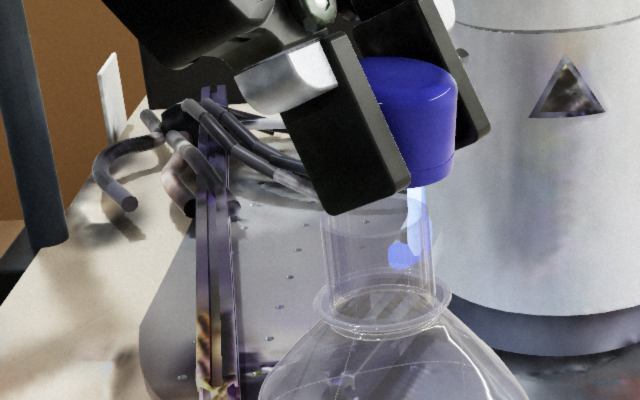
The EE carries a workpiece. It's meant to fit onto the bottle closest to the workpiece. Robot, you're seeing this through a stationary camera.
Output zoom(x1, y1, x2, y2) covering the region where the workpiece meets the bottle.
zoom(200, 0, 490, 290)
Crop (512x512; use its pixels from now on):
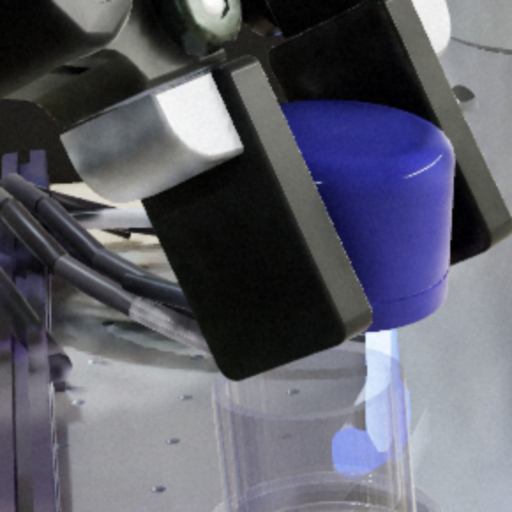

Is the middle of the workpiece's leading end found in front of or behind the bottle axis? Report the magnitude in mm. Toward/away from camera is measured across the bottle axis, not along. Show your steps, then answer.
Bottom at [329, 287], bottle at [308, 380]
Gap along the axis ≈ 7.7 mm
Pushed straight on, it lands at [334, 340]
Its miss has a component of 37.4 px away from the viewer
Scale that way ≈ 2.84 px/mm
Offset = 37.4 / 2.84 = 13.2 mm
Answer: 13.2 mm behind

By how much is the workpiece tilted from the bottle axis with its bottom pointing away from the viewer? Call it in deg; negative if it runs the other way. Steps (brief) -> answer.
Bottom at [329, 287]
20 mm back along its center line: [337, 145]
If it were straight, that would be at [317, 143]
The difference has a component of 2.3 px toward the viewer
At about 2.23 px/mm, that's 2.3 / 2.23 = 1.0 mm
Its top leans asin(1.0 / 20) = 3° that way, so its bottom points away from the viewer
Answer: 3

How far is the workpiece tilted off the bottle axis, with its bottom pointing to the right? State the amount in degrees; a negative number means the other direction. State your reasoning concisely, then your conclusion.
Bottom at [329, 287]
20 mm back along its center line: [337, 145]
If it were straight, that would be at [317, 143]
The difference has a component of 19.6 px to the right
At about 7.7 px/mm, that's 19.6 / 7.7 = 2.5 mm
Its top leans asin(2.5 / 20) = 7° that way, so its bottom points to the left
Answer: -7
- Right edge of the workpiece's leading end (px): [446, 290]
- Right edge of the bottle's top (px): [406, 371]
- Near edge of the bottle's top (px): [311, 419]
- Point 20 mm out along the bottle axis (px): [294, 235]
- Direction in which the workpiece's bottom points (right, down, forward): [-0.03, 0.91, 0.42]
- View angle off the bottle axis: 67°
